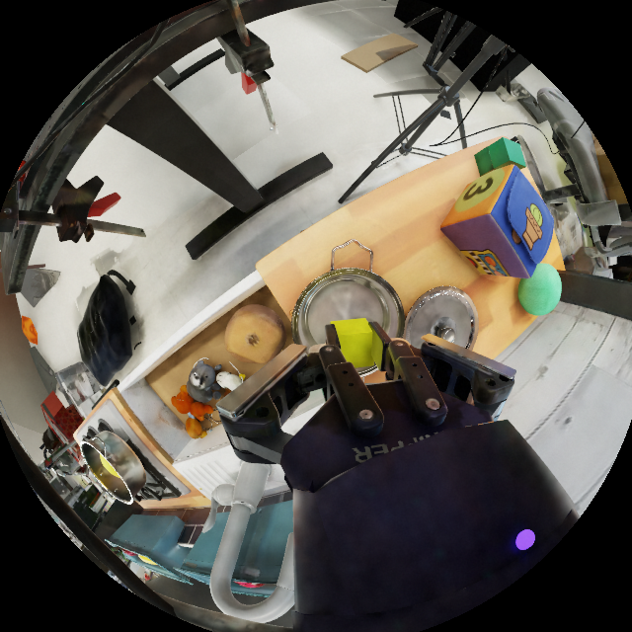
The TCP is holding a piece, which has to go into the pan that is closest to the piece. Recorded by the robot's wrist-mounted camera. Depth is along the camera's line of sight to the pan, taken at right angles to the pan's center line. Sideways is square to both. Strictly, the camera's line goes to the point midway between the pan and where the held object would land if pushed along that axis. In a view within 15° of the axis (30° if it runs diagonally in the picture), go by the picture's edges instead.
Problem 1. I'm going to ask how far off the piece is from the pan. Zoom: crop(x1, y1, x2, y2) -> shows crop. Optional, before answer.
crop(270, 200, 460, 390)
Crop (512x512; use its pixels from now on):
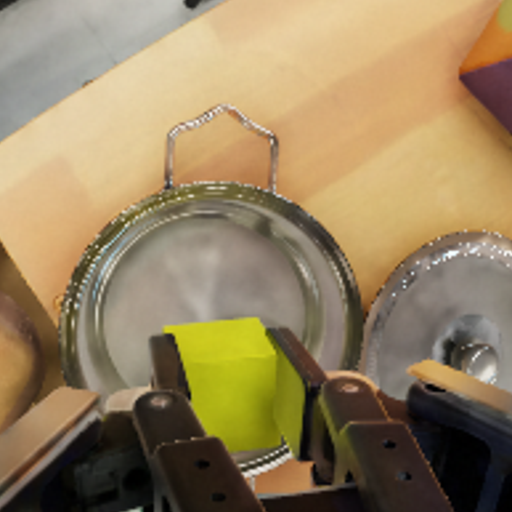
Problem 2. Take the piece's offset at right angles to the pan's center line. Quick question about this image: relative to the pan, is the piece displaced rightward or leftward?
It's displaced leftward.
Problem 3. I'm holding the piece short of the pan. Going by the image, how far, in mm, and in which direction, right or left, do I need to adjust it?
4 mm, right
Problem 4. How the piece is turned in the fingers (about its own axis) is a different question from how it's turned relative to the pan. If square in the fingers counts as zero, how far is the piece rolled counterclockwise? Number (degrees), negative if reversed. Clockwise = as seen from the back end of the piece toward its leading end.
2.2
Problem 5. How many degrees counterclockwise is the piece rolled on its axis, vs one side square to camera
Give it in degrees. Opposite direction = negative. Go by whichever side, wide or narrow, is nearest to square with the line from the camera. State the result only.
-17.3
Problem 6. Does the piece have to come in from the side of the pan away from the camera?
Yes
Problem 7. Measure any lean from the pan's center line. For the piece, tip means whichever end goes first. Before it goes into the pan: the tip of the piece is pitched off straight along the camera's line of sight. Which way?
Toward the lens
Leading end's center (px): (212,364)
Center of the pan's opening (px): (215,340)
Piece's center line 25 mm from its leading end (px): (227,405)
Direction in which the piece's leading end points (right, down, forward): [-0.04, -0.36, 0.93]
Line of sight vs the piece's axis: 27.9°
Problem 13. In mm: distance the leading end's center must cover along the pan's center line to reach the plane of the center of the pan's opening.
Hard to tell at this size: probably 0 to 15 mm. A closer look would settle it.
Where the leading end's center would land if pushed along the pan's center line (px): (208,356)
